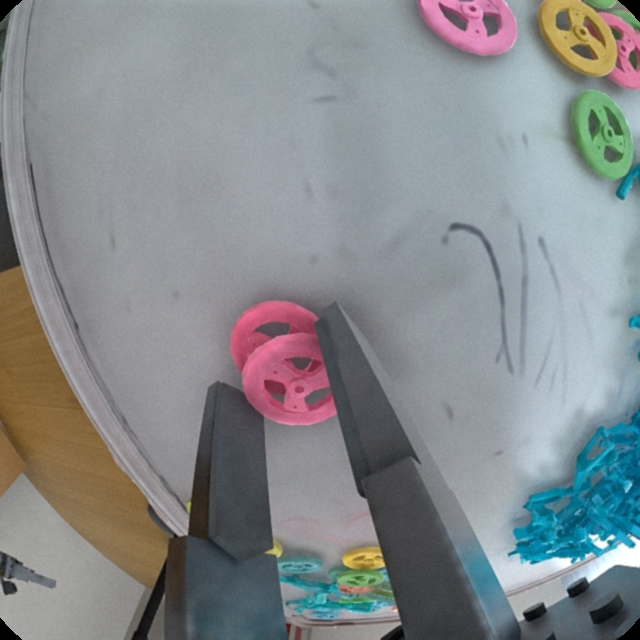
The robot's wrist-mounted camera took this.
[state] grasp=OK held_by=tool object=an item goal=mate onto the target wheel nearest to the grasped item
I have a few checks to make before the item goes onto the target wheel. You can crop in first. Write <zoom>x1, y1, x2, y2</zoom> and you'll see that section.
<zoom>160, 200, 430, 470</zoom>
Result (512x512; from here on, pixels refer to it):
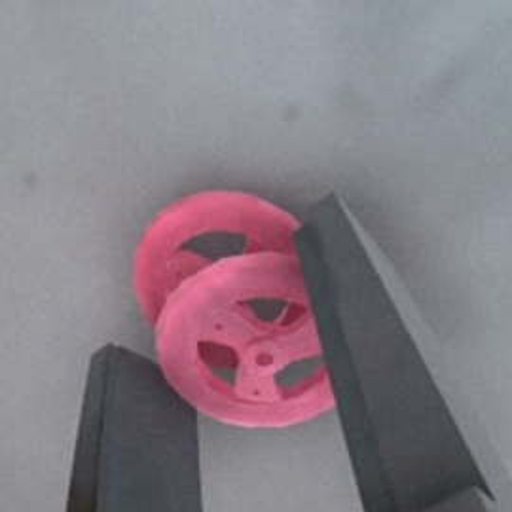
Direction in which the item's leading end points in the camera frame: [-0.08, -0.47, 0.88]
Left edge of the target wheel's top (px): (132, 260)
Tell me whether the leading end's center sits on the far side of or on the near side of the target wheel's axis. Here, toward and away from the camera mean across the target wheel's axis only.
Far side
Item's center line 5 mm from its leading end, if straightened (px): (258, 356)
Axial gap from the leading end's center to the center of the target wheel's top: 5 mm
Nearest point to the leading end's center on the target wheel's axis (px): (217, 310)
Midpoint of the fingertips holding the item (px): (235, 318)
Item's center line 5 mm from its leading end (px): (264, 360)
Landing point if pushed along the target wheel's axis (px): (268, 319)
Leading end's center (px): (263, 337)
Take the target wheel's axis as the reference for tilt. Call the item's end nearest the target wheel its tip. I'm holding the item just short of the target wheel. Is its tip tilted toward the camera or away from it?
Toward the camera.
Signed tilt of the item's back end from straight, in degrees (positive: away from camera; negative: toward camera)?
+3°
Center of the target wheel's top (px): (224, 294)
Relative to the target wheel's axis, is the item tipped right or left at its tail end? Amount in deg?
Right, 11 degrees
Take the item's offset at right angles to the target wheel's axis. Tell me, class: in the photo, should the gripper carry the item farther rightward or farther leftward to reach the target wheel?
It should carry it farther leftward.
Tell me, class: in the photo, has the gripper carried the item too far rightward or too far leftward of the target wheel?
It has carried it too far rightward.
